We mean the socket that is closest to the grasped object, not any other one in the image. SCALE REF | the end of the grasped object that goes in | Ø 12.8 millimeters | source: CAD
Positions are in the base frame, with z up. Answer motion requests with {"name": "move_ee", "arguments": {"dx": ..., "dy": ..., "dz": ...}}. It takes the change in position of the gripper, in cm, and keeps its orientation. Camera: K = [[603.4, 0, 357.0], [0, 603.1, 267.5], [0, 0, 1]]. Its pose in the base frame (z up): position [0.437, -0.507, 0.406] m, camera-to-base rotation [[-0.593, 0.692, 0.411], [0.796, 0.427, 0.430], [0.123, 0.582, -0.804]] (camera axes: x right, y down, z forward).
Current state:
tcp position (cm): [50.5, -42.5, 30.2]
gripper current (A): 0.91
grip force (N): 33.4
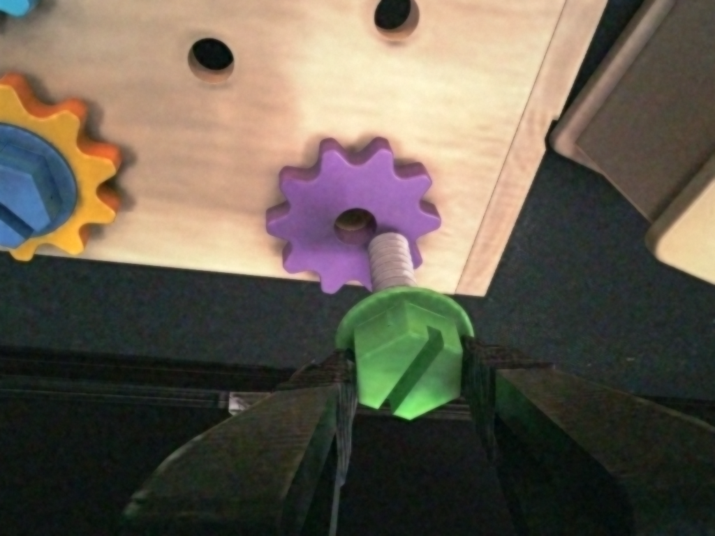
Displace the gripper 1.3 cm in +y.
{"name": "move_ee", "arguments": {"dx": 0.0, "dy": 1.3, "dz": 0.0}}

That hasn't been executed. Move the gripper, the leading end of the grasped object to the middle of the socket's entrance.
{"name": "move_ee", "arguments": {"dx": 0.1, "dy": -1.2, "dz": -0.2}}
